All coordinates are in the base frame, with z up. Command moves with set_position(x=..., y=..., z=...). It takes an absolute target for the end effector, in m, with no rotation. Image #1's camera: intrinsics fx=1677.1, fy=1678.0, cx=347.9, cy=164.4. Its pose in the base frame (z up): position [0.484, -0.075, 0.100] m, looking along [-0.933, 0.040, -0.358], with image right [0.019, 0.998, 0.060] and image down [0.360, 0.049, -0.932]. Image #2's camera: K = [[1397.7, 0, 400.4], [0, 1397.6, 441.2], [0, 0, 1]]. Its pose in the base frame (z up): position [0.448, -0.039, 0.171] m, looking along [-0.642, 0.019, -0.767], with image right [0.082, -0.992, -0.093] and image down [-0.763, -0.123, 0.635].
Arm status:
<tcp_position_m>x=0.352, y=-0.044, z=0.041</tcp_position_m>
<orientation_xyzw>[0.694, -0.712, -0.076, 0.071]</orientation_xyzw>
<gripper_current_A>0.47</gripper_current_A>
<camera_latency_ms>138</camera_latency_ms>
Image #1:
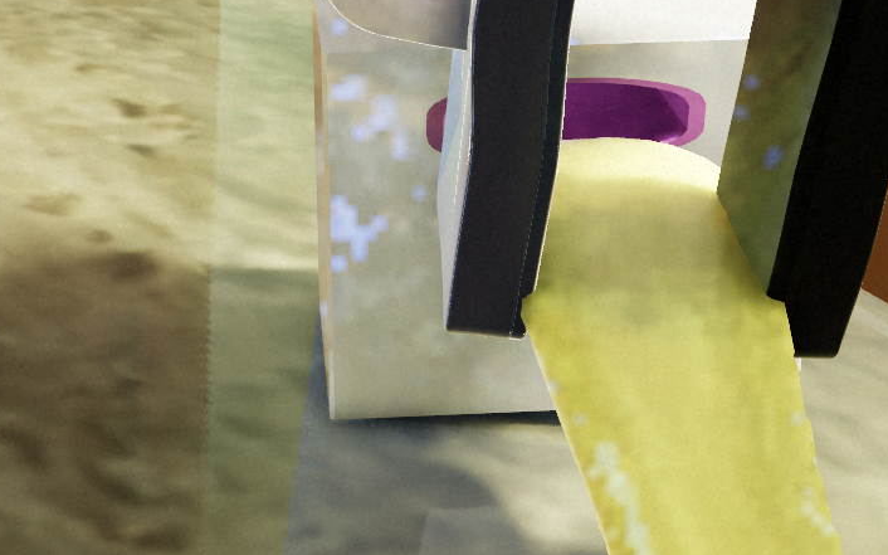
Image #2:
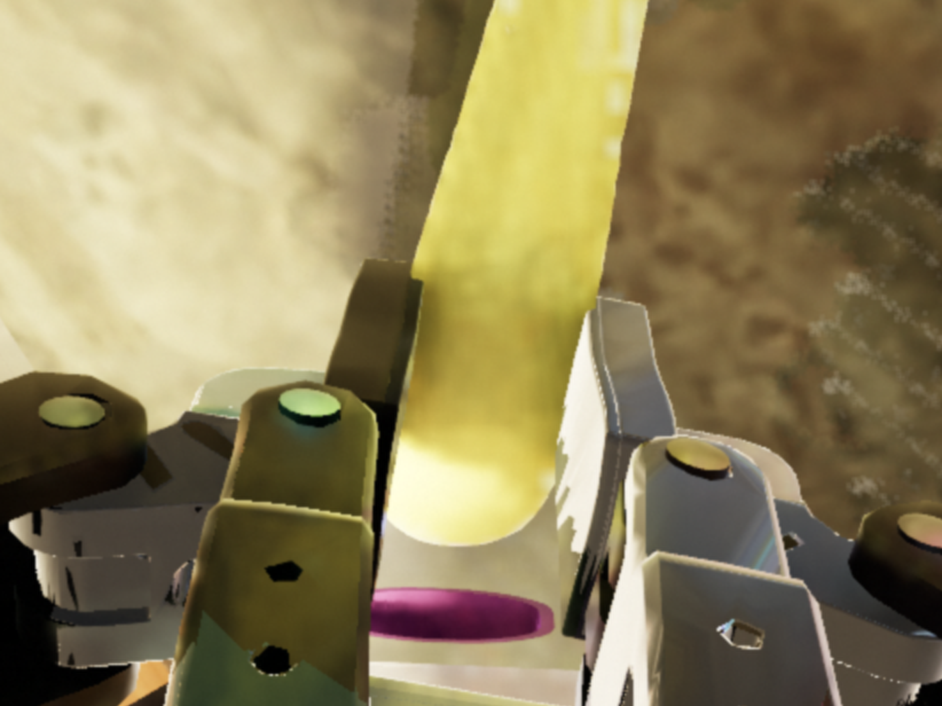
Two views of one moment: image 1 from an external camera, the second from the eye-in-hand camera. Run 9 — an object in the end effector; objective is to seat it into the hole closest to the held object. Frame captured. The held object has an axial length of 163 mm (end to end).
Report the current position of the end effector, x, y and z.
x=0.352, y=-0.044, z=0.041

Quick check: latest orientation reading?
[0.694, -0.712, -0.076, 0.071]

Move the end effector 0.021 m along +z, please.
set_position(x=0.352, y=-0.044, z=0.062)

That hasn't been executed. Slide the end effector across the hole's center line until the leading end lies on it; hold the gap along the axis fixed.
set_position(x=0.352, y=-0.044, z=0.038)
